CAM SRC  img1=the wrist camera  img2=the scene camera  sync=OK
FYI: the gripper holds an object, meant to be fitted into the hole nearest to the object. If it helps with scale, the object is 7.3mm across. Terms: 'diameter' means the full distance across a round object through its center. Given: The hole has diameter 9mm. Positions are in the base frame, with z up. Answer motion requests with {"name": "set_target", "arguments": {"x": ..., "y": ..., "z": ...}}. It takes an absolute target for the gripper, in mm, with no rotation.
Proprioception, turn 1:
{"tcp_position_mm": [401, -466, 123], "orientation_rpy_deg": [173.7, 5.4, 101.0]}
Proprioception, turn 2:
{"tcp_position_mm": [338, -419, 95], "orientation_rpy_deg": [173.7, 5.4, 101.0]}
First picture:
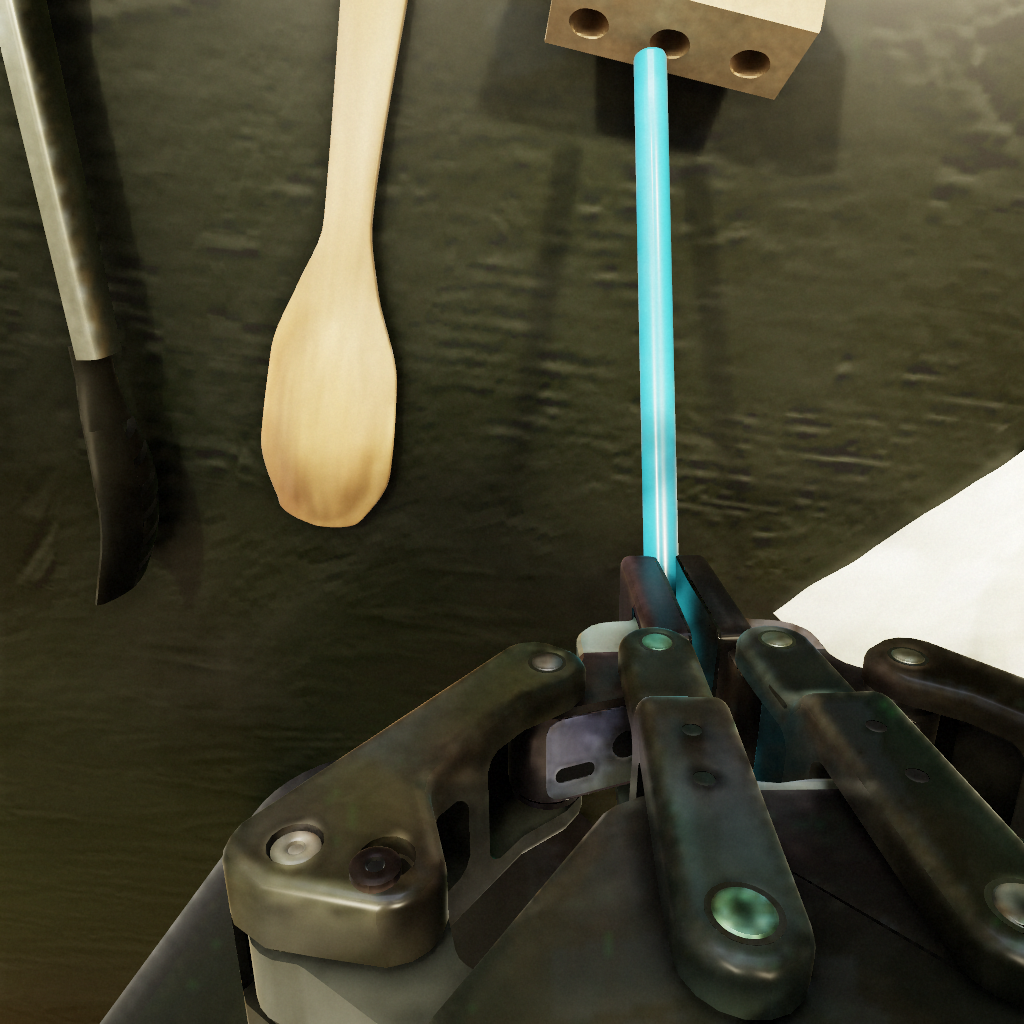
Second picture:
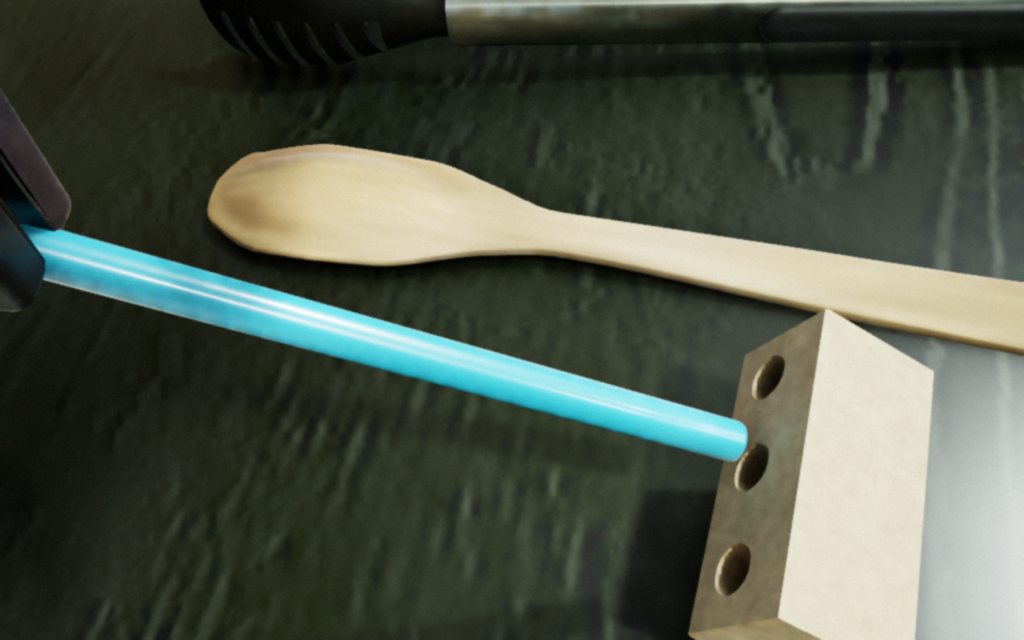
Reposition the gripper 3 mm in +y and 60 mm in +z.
{"name": "set_target", "arguments": {"x": 338, "y": -416, "z": 155}}
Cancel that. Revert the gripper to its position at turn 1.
{"name": "set_target", "arguments": {"x": 401, "y": -466, "z": 123}}
